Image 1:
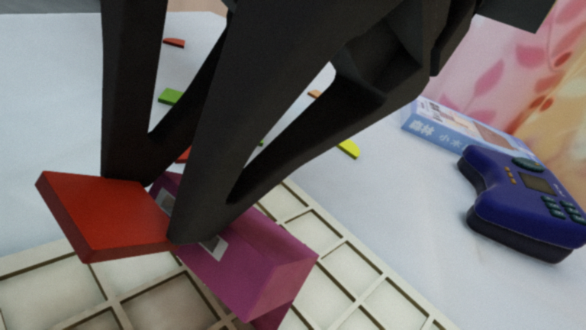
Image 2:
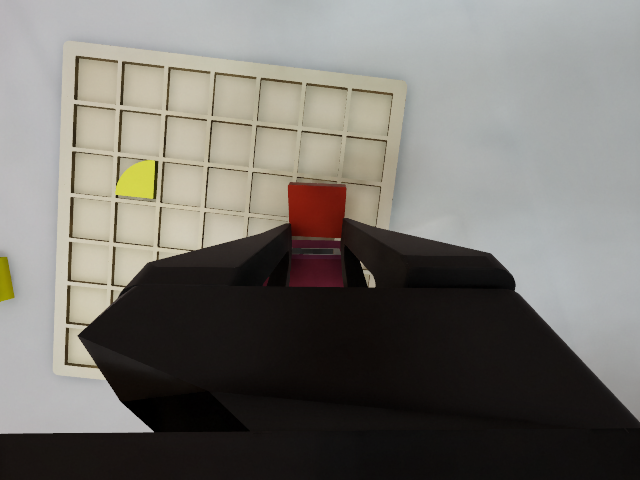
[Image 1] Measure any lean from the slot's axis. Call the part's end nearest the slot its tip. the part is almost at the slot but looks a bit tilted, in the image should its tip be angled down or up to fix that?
its tip should be angled down.
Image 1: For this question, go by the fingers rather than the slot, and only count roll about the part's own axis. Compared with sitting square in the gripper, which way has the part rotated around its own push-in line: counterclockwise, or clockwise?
It has rotated clockwise, by 4 degrees.
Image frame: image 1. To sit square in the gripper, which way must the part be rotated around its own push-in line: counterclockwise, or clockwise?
It must be rotated counterclockwise, by 4 degrees.
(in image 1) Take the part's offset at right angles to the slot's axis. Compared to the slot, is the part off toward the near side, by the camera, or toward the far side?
Toward the far side, 2.6 mm.
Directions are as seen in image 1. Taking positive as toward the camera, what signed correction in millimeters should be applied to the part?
+2.6 mm
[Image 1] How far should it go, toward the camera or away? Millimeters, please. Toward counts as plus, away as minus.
+2.6 mm
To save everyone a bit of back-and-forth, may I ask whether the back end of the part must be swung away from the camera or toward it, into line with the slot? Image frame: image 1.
Away
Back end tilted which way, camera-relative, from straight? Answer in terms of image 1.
Toward the camera.
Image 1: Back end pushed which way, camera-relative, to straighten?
Away from the camera.
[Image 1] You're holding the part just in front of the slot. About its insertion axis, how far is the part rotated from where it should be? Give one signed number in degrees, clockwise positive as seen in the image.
+9°
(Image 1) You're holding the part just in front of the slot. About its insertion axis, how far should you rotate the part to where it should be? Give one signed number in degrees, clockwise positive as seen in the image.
-9°
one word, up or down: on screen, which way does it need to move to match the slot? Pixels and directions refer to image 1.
down
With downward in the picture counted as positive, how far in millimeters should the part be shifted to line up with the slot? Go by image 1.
+2.1 mm
